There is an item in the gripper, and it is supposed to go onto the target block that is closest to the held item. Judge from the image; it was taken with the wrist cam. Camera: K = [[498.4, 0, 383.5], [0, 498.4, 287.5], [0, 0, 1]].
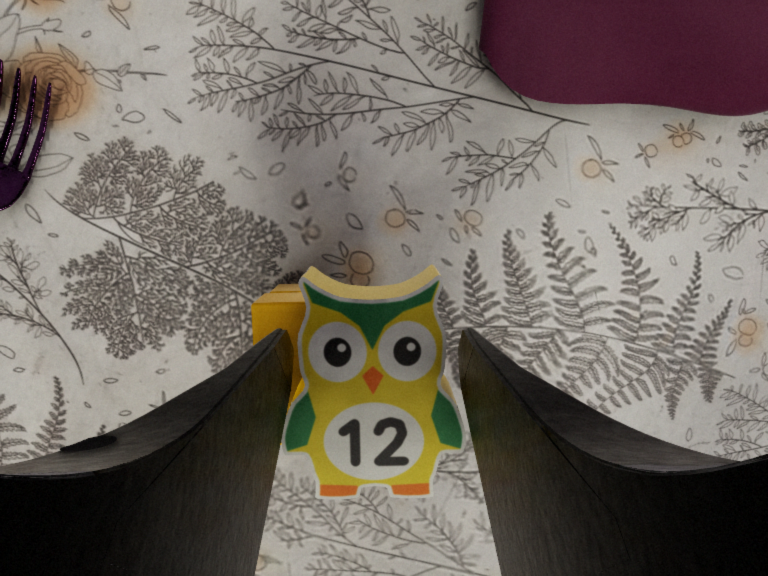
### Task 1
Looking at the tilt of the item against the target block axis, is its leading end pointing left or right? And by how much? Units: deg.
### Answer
3 deg right
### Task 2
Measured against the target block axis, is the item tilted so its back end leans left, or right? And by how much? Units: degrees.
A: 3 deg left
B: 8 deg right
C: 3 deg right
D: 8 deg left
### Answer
A
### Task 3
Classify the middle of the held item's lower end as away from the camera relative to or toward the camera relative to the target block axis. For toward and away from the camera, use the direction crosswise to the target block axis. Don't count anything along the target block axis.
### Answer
Toward
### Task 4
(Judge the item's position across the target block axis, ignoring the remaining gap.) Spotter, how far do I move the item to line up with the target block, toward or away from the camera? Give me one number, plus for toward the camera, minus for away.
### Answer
-6.3 mm
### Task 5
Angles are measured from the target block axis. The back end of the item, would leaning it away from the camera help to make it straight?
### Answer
No
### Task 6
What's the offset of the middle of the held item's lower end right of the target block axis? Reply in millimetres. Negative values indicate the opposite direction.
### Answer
+26.3
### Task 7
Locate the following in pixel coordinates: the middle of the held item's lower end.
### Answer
(373, 369)
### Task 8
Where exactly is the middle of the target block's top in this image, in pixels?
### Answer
(293, 374)
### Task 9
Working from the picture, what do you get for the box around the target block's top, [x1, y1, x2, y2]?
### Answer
[249, 300, 335, 447]
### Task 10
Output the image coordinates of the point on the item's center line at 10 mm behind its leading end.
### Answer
(373, 381)
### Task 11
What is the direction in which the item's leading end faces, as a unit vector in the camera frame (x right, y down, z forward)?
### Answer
[-0.01, -0.21, 0.98]
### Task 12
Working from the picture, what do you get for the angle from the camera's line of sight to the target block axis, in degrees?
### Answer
18
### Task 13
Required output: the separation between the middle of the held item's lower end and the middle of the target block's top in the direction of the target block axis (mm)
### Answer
7.1
